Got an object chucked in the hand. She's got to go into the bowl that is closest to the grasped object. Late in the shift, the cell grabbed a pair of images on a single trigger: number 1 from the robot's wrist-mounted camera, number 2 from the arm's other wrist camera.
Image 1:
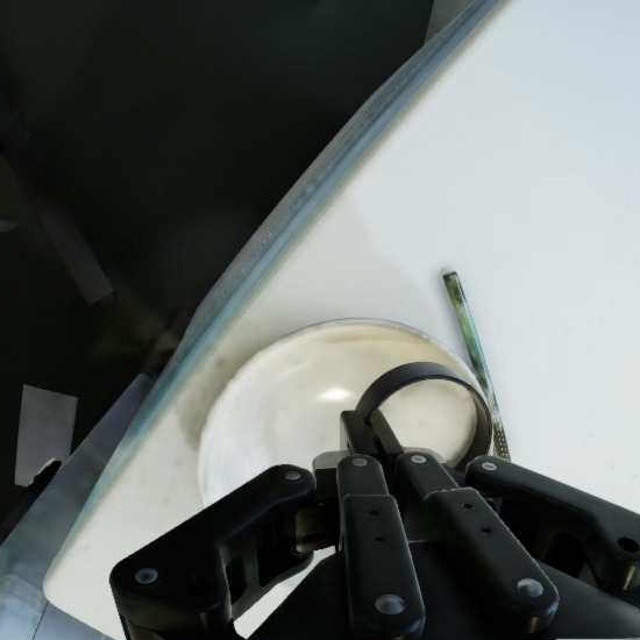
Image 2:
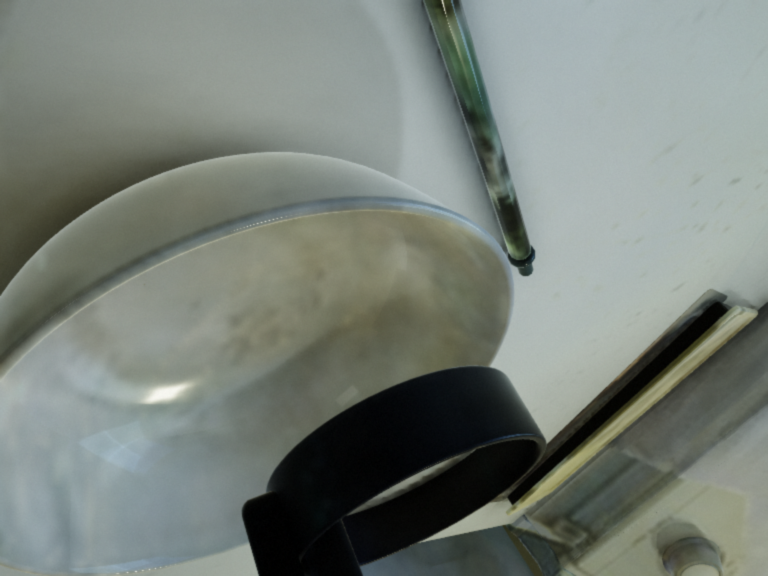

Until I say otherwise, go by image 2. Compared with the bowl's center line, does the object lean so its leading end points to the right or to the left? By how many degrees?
3.9 degrees right

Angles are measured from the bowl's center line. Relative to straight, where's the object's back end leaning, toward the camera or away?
It's leaning away from the camera.

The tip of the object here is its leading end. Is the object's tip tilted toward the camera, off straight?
Yes.

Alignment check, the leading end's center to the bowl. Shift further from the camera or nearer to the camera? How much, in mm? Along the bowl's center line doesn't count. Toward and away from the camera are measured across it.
31.5 mm further

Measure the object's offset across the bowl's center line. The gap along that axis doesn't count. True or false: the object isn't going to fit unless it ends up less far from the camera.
False

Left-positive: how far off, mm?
-20.6 mm

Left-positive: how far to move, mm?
20.6 mm
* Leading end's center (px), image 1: [415, 425]
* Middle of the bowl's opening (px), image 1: [352, 475]
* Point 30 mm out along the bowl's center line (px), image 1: [371, 507]
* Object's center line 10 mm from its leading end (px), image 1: [424, 437]
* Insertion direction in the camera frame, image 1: [-0.10, -0.31, 0.95]
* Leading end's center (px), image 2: [391, 440]
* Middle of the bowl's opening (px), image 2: [271, 421]
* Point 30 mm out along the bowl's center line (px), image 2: [322, 527]
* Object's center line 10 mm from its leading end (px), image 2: [415, 488]
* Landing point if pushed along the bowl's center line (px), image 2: [317, 315]
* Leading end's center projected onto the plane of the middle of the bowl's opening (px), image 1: [387, 399]

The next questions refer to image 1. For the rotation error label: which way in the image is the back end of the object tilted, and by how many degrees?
Left, 2.8°

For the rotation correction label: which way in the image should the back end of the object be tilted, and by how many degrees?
Right, 2.8°
